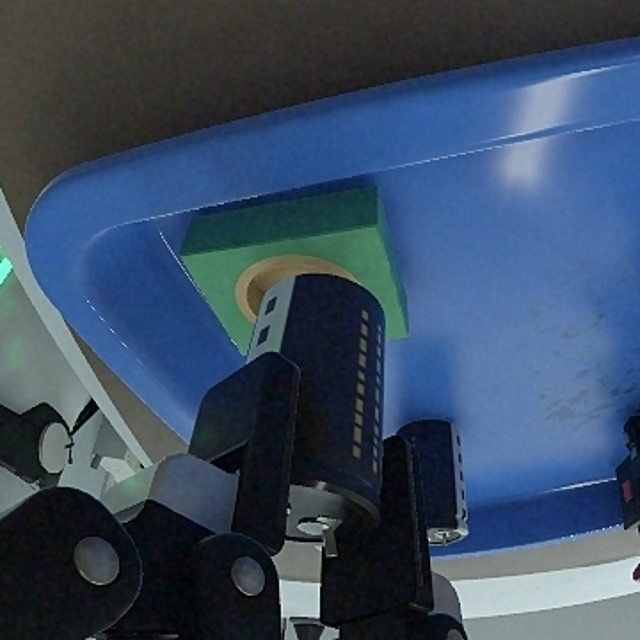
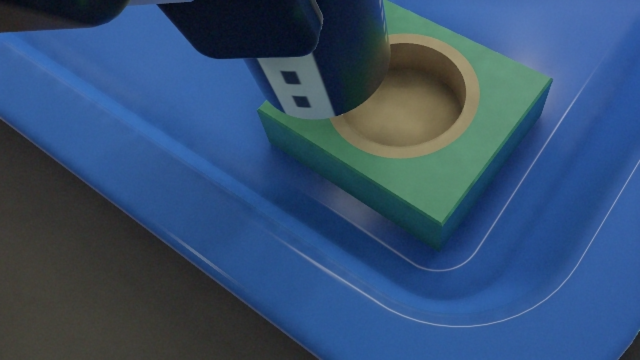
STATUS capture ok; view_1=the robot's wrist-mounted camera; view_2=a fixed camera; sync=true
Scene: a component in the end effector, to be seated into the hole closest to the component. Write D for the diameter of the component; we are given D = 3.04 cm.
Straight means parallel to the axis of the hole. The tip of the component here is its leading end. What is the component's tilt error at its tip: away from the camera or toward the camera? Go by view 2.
The tip is off by 5° away from the camera.

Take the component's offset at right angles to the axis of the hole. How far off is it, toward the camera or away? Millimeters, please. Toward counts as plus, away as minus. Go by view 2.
+2 mm

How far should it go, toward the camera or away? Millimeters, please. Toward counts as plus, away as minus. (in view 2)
-2 mm

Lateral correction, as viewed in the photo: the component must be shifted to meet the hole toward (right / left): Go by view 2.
Right

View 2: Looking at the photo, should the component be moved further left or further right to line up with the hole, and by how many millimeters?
Further right, 17 mm

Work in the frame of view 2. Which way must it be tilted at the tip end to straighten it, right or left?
left

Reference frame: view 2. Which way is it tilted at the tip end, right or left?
right
